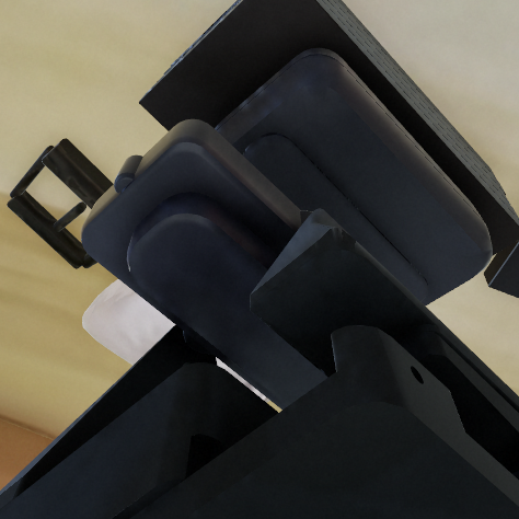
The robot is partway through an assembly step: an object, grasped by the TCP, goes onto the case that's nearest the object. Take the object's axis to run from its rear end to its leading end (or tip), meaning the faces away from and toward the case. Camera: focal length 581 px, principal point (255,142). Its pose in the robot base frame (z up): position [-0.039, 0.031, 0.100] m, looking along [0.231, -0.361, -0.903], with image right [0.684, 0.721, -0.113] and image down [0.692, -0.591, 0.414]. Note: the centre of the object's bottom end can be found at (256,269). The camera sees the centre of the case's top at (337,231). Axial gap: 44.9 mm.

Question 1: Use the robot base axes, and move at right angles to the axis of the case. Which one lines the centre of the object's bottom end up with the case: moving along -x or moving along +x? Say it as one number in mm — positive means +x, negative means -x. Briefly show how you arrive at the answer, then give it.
Move right ≈ 27.4 mm, along [0.71, 0.71, 0.00]
Move farther from the camera ≈ 12.3 mm, along [0.71, -0.71, 0.00]
x: 27.4 × 0.71 + 12.3 × 0.71 = 28.2 mm
Final answer: 28.2

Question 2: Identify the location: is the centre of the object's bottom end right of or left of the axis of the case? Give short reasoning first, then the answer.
Leading end at (256,269), case at (337,231)
Gap along the axis ≈ 44.9 mm
Pushed straight on, it lands at (269,198)
Its miss has a component of 70.8 px left
Scale that way ≈ 2.58 px/mm
Offset = 70.8 / 2.58 = 27.4 mm
Final answer: left

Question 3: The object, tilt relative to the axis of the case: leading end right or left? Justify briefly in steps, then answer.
Leading end at (256,269)
20 mm back along its center line: (255,310)
If it were straight, that would be at (248,312)
The difference has a component of 6.9 px right
At about 3.5 px/mm, that's 6.9 / 3.5 = 2.0 mm
Its rear end leans asin(2.0 / 20) = 6° that way, so its leading end points left
Final answer: left

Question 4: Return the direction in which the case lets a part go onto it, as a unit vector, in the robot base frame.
[0.00, 0.00, -1.00]

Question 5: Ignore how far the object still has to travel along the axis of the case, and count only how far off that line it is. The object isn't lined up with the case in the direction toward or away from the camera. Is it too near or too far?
Too near

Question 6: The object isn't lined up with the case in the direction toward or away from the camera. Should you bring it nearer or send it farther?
Farther

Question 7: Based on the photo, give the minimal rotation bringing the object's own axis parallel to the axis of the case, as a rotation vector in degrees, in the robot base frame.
[6, -2, 0]

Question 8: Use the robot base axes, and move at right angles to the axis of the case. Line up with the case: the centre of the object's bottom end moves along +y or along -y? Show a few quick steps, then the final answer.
Move right ≈ 27.4 mm, along [0.71, 0.71, 0.00]
Move farther from the camera ≈ 12.3 mm, along [0.71, -0.71, 0.00]
y: 27.4 × 0.71 + 12.3 × -0.71 = 10.7 mm
Final answer: +y

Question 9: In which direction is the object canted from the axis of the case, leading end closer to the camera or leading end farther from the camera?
farther

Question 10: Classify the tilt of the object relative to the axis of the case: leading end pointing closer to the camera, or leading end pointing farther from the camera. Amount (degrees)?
farther, 3°
